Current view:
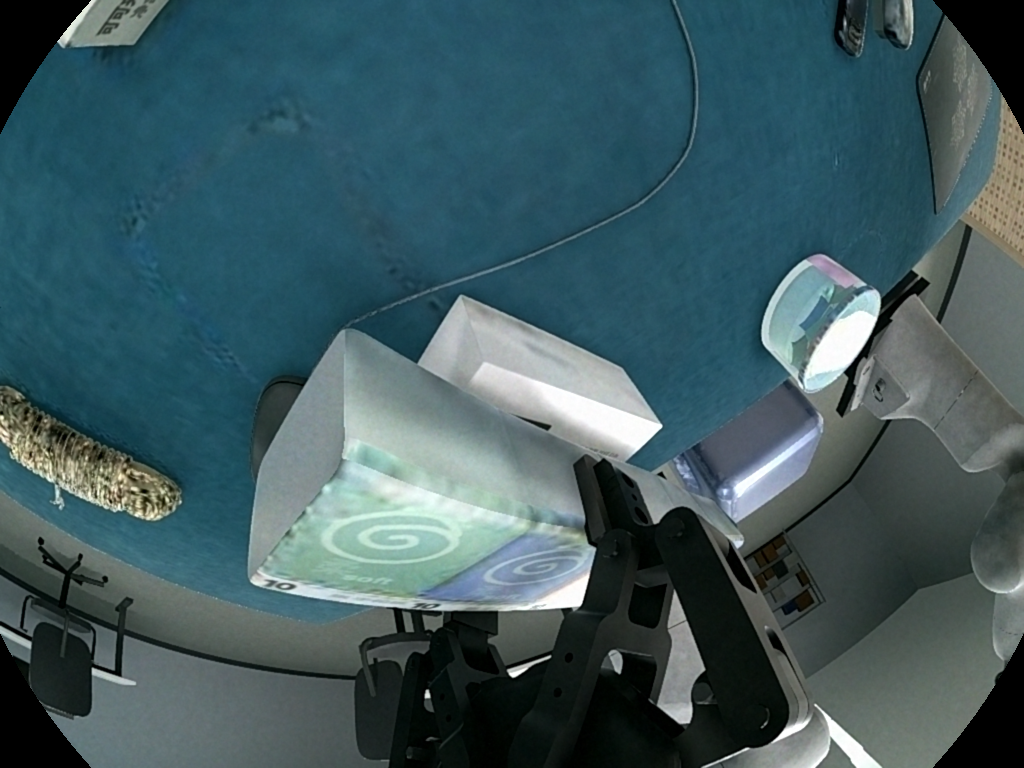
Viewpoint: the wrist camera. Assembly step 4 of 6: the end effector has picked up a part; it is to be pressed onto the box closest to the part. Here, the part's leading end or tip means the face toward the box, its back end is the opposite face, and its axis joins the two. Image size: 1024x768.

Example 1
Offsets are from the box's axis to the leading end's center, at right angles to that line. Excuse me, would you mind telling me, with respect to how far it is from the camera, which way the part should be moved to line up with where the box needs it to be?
Nearer the camera
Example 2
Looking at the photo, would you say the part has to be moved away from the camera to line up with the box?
No
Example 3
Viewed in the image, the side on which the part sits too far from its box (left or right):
Left
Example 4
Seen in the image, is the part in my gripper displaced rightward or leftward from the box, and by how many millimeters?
Leftward, 4.4 mm
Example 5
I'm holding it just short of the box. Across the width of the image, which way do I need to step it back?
To the right.
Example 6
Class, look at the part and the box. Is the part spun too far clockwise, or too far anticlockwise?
clockwise
